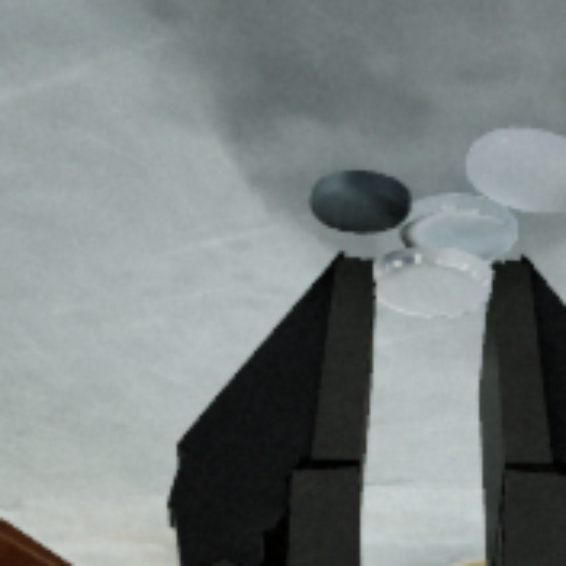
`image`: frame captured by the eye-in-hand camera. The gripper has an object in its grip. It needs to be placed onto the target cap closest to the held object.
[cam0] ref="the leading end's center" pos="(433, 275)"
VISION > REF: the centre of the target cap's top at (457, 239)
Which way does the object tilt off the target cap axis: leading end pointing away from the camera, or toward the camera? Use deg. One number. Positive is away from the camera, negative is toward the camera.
0
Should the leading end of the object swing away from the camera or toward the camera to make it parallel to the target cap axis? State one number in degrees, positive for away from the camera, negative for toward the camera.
0
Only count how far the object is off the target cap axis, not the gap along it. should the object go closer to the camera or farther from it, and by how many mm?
farther from the camera, 2.0 mm
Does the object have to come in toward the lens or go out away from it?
out
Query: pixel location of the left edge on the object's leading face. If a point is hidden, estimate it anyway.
(370, 272)
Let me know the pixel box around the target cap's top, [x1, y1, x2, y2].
[397, 209, 516, 266]
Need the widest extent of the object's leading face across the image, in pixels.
124 px
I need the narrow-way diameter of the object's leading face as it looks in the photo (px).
57 px
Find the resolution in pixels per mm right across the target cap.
6.2
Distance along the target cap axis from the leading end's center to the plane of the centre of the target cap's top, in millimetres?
7.3 mm
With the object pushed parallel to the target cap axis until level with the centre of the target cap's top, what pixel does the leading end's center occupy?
(435, 232)
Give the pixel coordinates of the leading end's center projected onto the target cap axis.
(456, 282)
